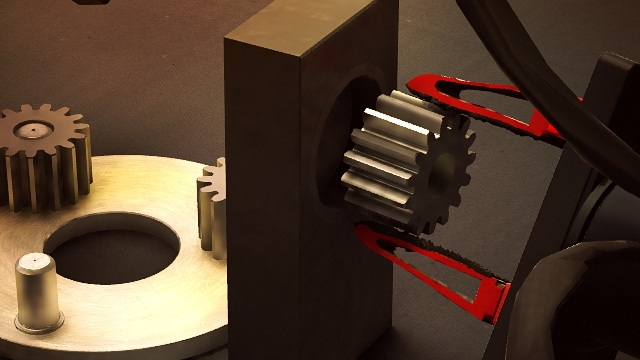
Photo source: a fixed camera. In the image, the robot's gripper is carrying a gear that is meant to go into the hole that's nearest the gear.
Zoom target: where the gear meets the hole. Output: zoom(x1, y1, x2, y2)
zoom(260, 0, 550, 290)
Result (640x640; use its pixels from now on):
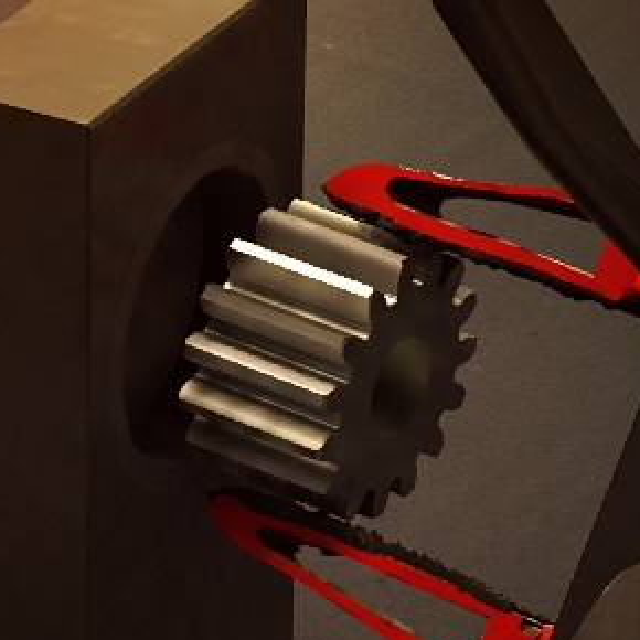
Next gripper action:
Swing the gear's back end 4 degrees up in the image and 5 degrees away from the camera, pivoting on its leading end. Then push it straight in.
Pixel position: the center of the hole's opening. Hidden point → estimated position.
(200, 316)
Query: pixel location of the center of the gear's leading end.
(259, 333)
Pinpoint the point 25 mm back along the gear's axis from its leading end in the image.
(398, 385)
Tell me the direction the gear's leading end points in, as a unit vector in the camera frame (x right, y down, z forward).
[-0.81, -0.31, 0.50]
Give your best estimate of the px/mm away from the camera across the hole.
2.8
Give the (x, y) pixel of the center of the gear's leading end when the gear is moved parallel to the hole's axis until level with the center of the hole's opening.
(198, 317)
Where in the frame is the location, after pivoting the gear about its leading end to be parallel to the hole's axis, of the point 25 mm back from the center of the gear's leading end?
(408, 374)
